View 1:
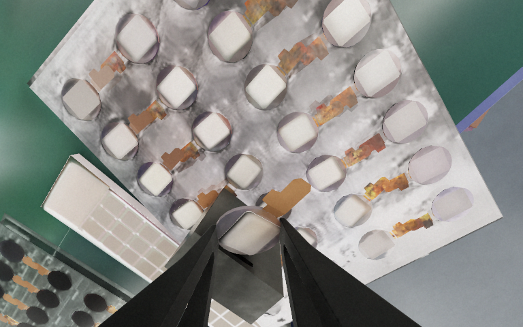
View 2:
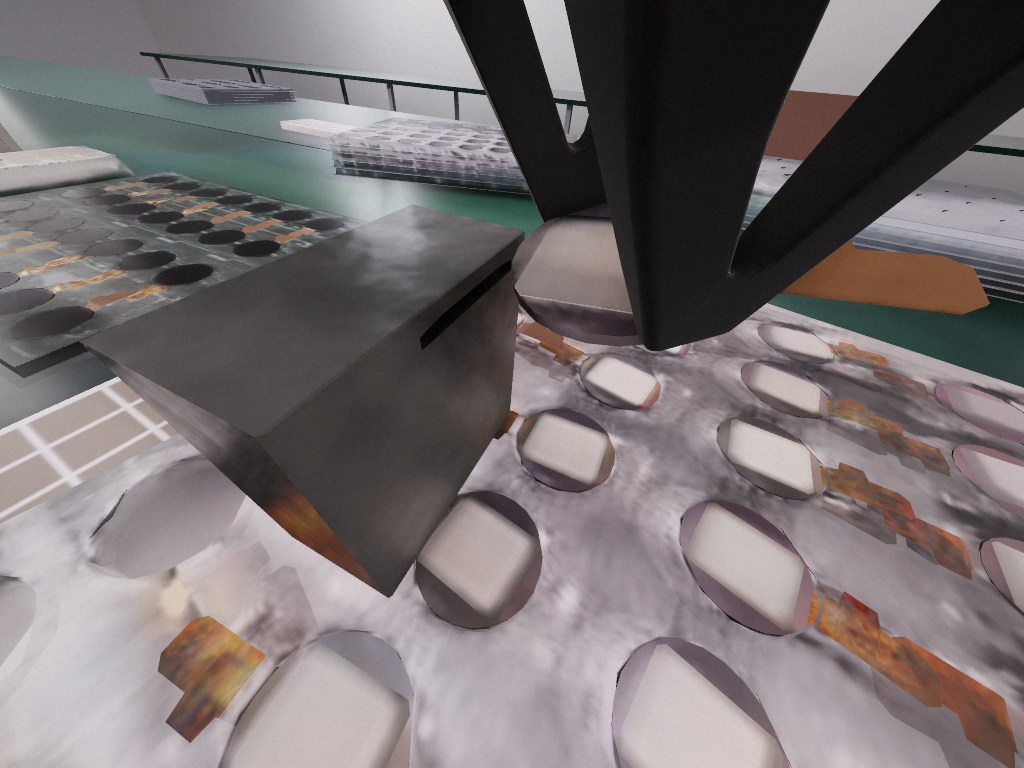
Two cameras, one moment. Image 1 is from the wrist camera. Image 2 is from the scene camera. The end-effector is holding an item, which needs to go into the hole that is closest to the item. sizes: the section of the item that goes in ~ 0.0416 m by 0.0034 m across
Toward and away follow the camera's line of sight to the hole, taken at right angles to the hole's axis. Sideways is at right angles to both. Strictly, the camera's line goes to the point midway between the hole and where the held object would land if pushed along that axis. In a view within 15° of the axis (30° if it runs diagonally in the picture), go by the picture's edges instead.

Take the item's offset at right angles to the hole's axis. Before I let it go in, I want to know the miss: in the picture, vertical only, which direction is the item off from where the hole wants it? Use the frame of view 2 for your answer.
Up

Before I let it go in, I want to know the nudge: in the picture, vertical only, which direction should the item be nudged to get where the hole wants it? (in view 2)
Down

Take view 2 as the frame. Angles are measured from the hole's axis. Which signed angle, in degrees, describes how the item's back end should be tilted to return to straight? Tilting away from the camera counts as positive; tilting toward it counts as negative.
+3°

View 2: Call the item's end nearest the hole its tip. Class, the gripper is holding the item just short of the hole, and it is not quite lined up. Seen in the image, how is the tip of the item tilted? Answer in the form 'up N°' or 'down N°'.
down 9°

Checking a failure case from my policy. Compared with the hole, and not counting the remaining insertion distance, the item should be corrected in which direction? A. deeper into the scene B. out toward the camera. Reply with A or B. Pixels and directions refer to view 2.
A

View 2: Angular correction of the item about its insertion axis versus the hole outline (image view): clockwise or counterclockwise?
clockwise

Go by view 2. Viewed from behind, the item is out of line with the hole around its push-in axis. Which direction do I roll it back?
Clockwise
